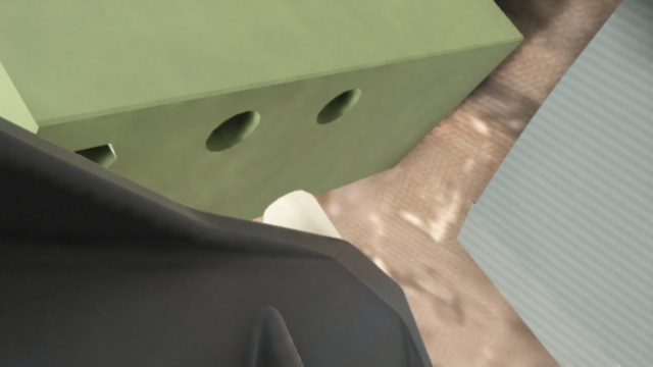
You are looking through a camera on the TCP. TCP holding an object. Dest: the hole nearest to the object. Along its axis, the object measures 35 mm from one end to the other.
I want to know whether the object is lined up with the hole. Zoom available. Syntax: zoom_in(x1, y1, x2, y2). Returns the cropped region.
zoom_in(180, 70, 350, 240)
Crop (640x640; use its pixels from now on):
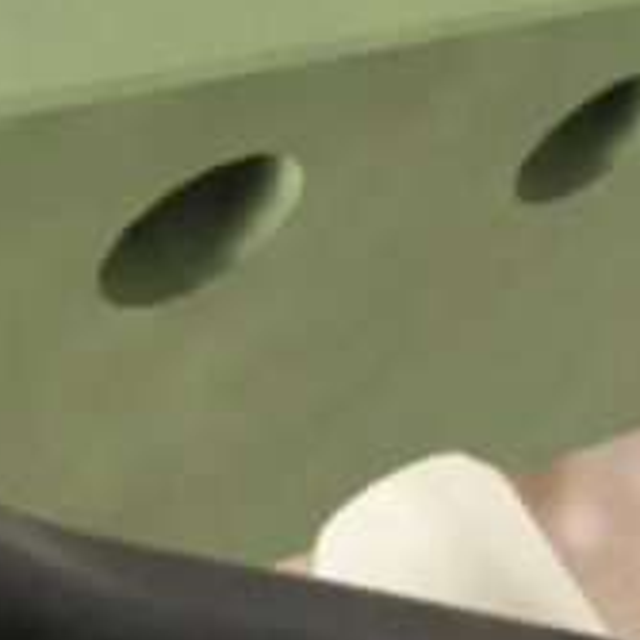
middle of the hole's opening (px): (201, 232)
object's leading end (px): (385, 494)
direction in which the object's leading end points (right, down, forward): [-0.54, -0.81, 0.22]
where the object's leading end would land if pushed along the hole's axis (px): (217, 242)
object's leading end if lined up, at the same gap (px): (371, 488)
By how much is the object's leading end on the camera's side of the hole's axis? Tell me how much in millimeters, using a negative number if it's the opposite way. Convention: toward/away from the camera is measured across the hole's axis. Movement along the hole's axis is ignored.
-2
